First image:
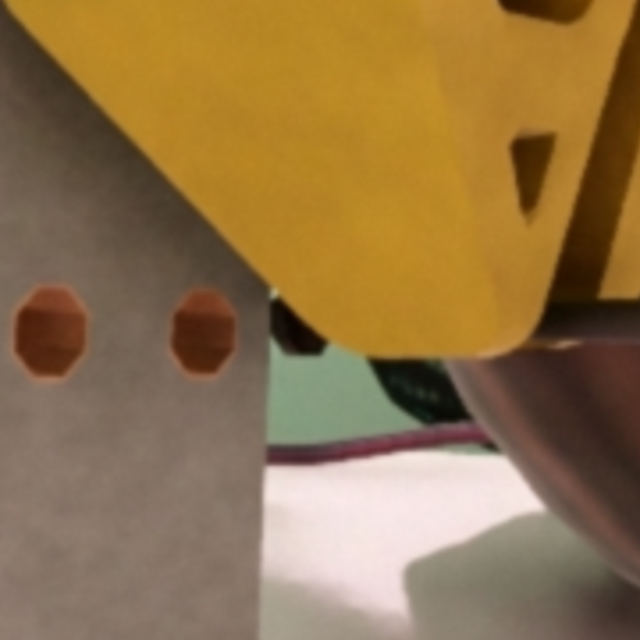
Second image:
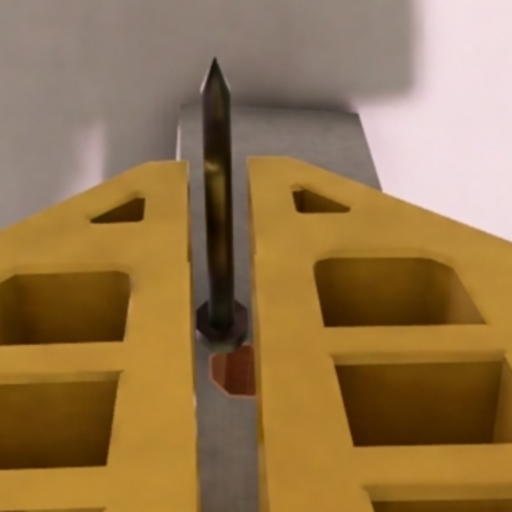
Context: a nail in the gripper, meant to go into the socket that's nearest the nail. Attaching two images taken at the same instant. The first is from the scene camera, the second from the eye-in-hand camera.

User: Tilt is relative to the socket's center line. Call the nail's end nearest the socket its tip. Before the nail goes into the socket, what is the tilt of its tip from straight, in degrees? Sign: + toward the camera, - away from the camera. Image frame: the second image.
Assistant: -5°
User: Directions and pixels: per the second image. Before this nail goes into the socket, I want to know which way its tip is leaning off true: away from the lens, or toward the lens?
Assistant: Away from the lens
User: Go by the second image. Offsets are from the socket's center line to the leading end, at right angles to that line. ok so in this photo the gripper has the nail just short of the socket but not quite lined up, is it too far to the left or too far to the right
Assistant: too far to the left
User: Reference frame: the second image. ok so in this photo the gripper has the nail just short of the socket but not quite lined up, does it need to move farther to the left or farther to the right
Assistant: farther to the right
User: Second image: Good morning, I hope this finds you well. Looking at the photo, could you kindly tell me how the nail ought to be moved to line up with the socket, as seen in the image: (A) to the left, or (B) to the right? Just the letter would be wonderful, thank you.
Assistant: B
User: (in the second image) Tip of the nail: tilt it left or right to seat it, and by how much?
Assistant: Left by 5°
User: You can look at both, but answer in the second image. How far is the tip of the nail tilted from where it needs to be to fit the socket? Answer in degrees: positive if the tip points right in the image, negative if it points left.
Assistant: +5°
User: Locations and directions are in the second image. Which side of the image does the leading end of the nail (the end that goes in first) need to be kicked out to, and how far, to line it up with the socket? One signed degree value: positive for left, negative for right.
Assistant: 5°
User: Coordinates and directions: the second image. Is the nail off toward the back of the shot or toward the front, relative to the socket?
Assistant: Toward the front
